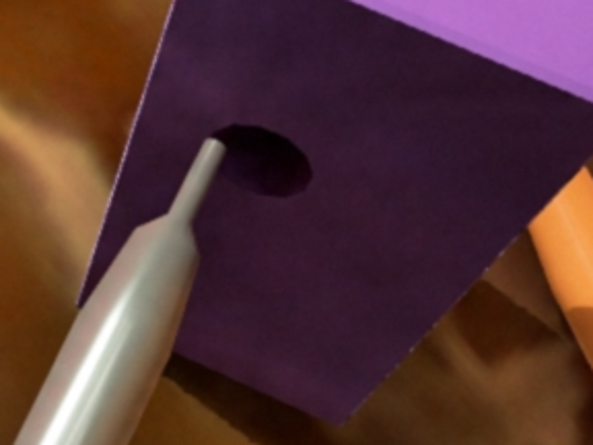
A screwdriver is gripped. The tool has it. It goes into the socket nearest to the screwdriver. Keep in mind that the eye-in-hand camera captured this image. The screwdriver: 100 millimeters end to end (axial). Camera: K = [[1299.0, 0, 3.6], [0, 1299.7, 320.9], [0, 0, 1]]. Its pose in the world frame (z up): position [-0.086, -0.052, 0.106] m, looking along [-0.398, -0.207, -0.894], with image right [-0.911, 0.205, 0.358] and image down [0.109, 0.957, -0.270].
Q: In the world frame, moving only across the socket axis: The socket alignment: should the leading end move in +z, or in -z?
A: -z

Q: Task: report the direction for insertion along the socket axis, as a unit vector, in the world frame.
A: [-0.64, -0.77, 0.00]

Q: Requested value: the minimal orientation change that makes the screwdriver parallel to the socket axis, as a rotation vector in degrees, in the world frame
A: [7, -6, -2]

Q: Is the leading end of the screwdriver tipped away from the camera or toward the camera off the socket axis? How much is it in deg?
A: toward, 10°

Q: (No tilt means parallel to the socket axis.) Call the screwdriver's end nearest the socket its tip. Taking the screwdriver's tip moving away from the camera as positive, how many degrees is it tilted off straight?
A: -10°

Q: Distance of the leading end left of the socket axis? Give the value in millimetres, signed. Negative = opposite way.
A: 3.1

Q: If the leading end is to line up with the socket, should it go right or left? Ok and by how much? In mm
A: right, 3.1 mm

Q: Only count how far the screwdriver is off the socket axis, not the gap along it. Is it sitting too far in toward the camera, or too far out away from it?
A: Too far in toward the camera

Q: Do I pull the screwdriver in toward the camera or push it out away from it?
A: Push it out away from the camera, 2.9 mm.
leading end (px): [215, 145]
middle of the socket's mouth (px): [259, 161]
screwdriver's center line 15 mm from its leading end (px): [122, 339]
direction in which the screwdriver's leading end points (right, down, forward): [0.44, -0.86, 0.25]
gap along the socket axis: 2.3 mm
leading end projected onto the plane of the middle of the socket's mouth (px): [227, 120]
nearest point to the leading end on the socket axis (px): [247, 186]
